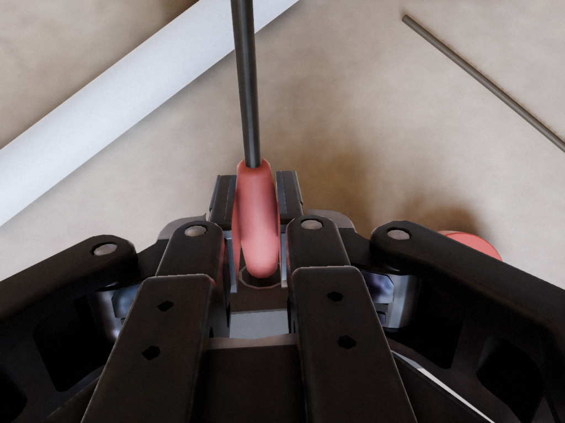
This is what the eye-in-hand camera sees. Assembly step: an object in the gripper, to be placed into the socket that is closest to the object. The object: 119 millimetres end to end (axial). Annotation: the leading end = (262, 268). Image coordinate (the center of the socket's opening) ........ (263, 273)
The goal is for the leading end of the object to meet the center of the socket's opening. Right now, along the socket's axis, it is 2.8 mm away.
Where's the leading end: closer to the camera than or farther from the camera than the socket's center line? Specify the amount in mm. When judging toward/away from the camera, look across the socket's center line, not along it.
closer, 0.6 mm
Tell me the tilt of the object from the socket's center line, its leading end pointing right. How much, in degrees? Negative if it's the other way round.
1
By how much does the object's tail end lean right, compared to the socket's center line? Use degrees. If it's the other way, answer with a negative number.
-1
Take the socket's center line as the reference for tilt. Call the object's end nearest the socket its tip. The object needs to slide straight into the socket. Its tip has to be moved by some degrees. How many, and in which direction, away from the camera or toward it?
20 degrees, toward the camera.
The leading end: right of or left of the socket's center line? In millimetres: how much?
left, 0.4 mm
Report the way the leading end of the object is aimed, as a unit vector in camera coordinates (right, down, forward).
[0.01, 0.72, 0.70]
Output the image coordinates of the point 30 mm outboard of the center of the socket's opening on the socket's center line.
(259, 203)
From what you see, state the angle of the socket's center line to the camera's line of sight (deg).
56°
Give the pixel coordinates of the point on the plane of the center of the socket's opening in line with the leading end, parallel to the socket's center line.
(262, 274)
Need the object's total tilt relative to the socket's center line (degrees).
20°
